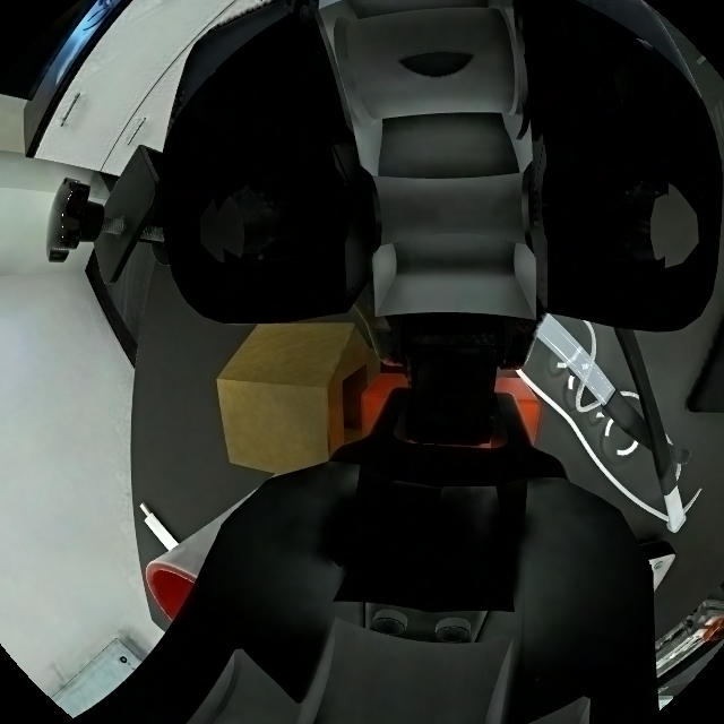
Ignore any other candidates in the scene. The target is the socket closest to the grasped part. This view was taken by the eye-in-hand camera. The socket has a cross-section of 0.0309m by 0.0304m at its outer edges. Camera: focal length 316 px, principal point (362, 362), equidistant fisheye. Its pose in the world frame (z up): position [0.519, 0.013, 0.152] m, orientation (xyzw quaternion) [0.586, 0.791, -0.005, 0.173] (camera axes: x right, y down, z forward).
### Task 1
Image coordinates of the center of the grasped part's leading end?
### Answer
(371, 417)

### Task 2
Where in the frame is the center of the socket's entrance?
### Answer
(356, 409)

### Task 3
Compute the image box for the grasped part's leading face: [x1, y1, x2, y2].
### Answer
[359, 372, 380, 468]

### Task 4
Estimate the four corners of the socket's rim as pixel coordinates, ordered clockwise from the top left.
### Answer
(342, 381), (366, 363), (367, 429), (345, 462)

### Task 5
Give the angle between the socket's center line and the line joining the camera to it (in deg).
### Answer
73°

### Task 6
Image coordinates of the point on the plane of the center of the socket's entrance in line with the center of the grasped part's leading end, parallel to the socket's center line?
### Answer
(359, 416)

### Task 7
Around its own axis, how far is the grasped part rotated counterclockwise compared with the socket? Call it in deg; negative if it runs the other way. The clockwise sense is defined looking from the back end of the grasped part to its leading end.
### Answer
+1

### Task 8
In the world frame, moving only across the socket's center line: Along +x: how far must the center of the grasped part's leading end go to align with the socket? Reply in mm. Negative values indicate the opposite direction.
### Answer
-4.0

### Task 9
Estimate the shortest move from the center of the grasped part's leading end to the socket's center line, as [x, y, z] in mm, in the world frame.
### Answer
[-4.0, -1.2, 3.1]

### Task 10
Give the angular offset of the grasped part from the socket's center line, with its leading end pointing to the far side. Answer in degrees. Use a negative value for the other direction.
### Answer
0

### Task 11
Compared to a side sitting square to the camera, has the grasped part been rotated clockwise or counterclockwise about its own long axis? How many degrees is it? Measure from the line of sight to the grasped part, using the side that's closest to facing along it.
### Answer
Counterclockwise, 23°

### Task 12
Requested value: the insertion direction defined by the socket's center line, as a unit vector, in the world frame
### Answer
[0.28, -0.96, 0.00]

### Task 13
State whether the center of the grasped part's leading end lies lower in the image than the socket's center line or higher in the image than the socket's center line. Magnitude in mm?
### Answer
Lower, 2.7 mm

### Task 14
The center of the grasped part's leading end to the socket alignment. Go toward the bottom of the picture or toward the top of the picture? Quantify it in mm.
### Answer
Up, 2.7 mm

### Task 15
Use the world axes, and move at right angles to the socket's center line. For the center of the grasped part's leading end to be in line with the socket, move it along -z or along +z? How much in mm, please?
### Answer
+z, 3.1 mm

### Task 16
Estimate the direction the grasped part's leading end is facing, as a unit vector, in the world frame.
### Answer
[0.29, -0.96, 0.00]

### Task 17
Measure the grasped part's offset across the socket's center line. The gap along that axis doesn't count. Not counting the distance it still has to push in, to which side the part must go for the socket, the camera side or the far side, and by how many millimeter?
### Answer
To the camera side, 4.4 mm.

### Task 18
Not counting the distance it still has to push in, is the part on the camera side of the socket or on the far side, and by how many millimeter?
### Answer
On the far side, 4.4 mm.
